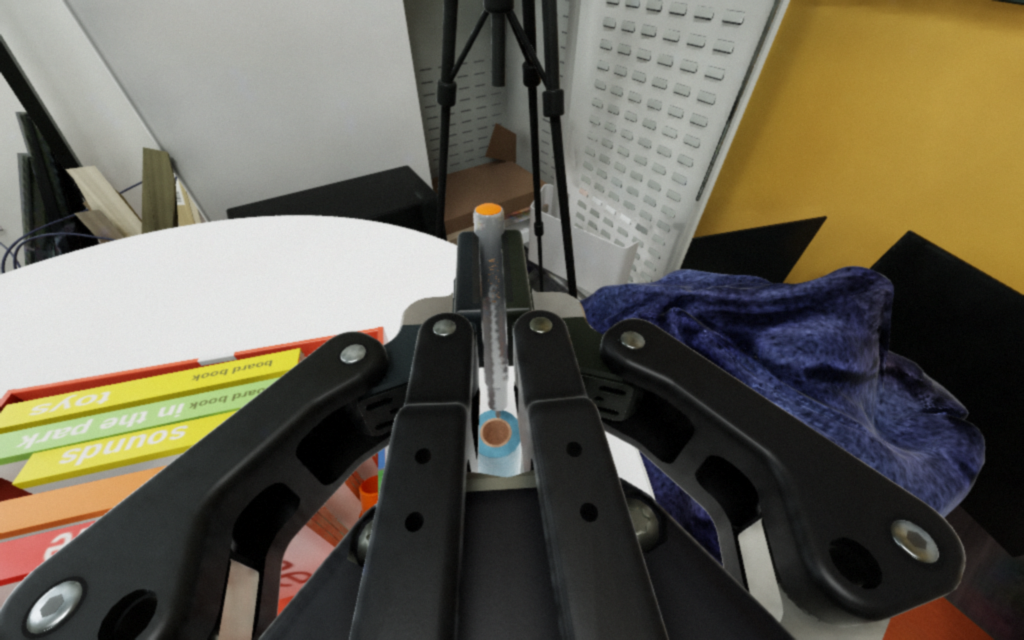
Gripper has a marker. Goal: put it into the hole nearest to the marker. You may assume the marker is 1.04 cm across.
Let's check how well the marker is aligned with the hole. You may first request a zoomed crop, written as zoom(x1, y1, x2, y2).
zoom(450, 350, 560, 460)
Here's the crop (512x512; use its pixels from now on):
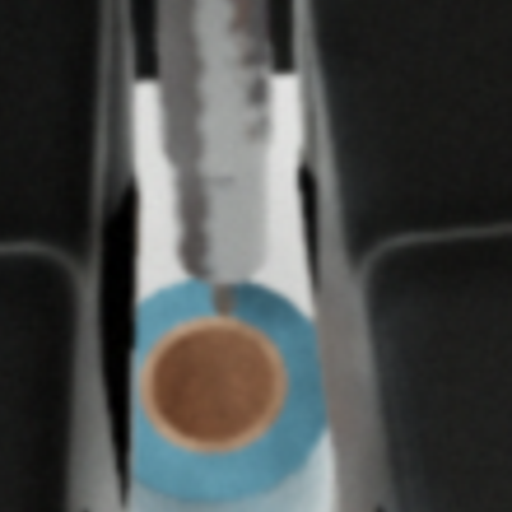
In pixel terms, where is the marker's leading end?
x=225, y=310
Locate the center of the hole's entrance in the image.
x=213, y=382
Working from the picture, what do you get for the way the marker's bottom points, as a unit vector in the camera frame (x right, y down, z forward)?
[0.00, 0.76, 0.65]
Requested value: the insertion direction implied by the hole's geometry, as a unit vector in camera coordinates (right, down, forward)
[0.00, 0.69, 0.72]
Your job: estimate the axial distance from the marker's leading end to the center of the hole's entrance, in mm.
6
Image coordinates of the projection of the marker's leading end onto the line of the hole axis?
x=211, y=354
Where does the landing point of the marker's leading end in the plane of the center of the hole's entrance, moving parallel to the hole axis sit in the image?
x=226, y=339
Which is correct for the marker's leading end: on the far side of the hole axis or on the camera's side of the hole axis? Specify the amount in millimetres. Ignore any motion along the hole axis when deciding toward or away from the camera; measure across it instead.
5 mm to the far side
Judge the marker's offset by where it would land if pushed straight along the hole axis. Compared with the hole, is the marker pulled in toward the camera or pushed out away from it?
Pushed out
